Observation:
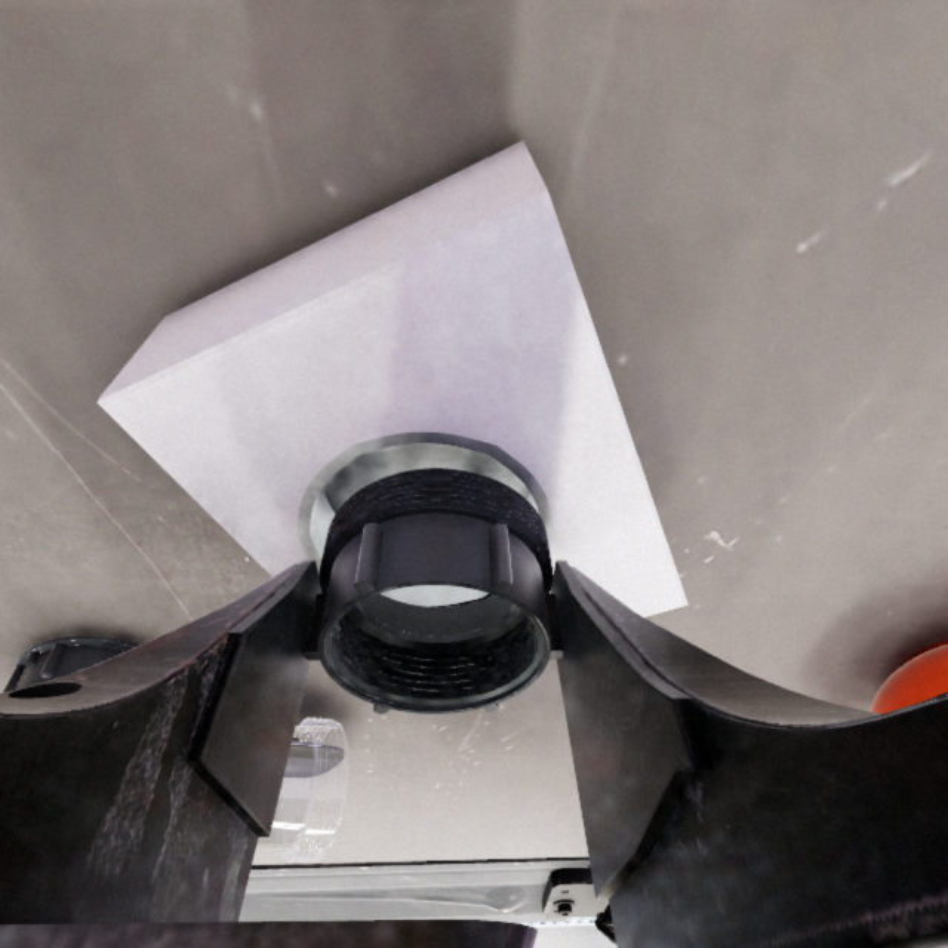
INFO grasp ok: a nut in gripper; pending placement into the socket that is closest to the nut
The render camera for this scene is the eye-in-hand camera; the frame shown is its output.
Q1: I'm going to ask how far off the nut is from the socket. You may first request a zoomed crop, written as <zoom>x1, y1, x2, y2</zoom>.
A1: <zoom>190, 320, 680, 810</zoom>
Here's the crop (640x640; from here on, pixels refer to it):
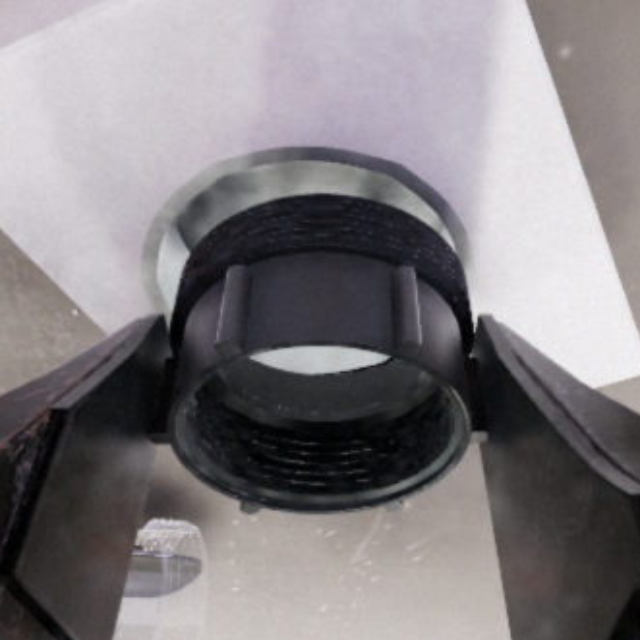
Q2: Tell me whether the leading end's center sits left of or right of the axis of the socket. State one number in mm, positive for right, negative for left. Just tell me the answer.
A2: 3
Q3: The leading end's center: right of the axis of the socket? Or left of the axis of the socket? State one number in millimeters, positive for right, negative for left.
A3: 3
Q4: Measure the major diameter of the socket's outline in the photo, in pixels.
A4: 303
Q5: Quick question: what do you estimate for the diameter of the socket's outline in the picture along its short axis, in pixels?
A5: 212
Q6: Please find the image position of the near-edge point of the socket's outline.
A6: [310, 158]
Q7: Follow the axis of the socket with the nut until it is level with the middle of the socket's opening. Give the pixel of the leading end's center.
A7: [326, 295]
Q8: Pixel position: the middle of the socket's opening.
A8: [309, 280]
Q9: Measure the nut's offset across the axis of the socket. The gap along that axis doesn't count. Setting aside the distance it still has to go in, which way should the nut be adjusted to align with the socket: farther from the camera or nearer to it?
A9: Nearer
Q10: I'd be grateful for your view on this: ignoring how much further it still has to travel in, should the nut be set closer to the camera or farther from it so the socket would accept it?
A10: closer
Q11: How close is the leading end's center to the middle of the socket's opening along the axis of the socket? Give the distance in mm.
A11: 1 mm
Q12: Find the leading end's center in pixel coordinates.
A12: [326, 297]
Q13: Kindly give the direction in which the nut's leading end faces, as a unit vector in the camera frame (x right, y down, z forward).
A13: [-0.02, -0.65, 0.76]
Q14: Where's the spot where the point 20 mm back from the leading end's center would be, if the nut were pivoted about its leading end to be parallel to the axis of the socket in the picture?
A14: [325, 378]
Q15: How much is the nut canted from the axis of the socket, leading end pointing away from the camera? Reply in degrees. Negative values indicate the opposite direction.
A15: -1
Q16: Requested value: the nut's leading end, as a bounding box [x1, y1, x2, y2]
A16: [184, 190, 466, 383]
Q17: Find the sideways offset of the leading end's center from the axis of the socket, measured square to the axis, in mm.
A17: 5
